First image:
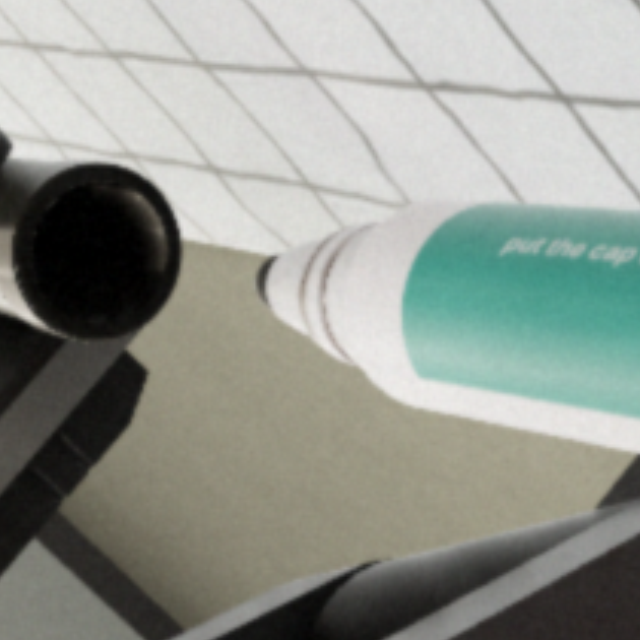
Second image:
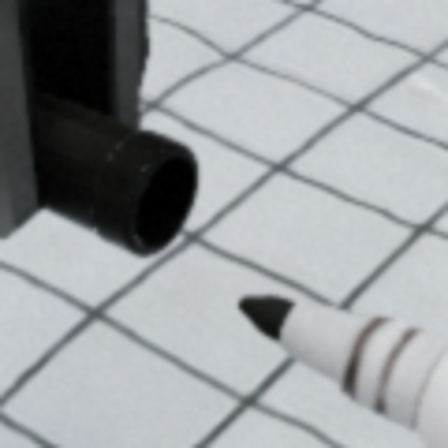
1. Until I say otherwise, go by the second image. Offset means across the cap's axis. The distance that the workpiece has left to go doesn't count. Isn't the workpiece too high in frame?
No

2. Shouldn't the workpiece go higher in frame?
Yes

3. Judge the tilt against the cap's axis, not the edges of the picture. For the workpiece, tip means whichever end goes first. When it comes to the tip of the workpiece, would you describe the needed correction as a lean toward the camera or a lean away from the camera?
Away

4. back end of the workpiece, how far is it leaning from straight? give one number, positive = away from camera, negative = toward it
+2°

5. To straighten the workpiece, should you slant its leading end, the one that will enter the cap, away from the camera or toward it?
away

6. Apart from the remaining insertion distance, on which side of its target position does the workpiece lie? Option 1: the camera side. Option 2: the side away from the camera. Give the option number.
1

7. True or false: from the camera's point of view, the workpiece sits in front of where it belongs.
True

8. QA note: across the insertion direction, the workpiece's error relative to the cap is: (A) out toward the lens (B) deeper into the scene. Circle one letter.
A
